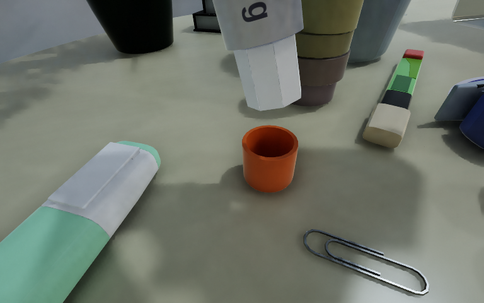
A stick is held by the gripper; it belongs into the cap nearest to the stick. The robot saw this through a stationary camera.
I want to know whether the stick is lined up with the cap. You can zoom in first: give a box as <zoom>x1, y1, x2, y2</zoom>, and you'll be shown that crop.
<zoom>160, 0, 400, 240</zoom>
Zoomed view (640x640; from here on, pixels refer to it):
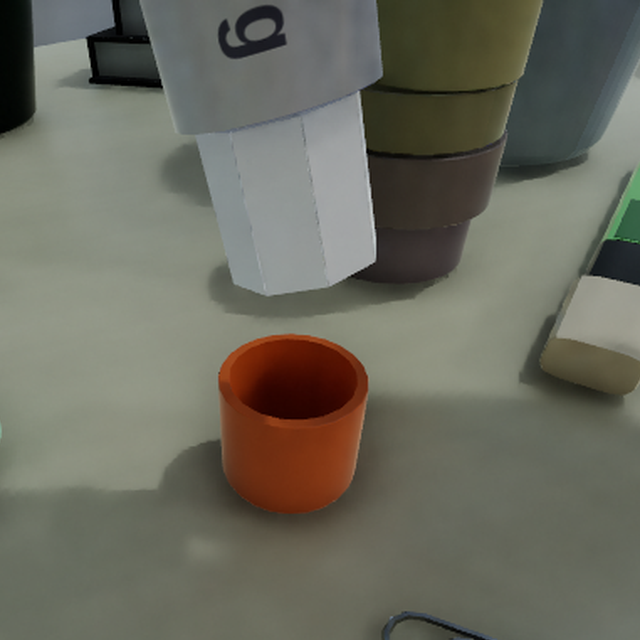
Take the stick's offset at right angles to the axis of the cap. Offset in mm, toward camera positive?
4.6 mm
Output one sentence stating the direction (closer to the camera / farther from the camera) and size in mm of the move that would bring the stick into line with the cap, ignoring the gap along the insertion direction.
Move it 4.6 mm farther from the camera.
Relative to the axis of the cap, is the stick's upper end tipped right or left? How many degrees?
left, 13°
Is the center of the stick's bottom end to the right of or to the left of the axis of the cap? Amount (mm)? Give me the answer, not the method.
right, 0.6 mm
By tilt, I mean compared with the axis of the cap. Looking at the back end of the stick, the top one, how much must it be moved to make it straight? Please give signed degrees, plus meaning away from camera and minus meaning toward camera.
-6°
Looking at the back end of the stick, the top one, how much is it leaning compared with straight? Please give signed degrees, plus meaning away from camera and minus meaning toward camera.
+6°
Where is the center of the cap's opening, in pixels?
[292, 376]
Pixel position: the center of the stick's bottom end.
[304, 261]
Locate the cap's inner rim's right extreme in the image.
[358, 379]
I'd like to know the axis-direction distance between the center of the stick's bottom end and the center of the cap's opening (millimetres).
20.5 mm
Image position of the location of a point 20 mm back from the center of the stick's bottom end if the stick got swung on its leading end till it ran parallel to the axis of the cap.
[317, 60]
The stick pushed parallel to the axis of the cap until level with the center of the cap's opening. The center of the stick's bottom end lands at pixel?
[295, 397]
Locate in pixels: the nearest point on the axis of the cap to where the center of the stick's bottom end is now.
[300, 242]
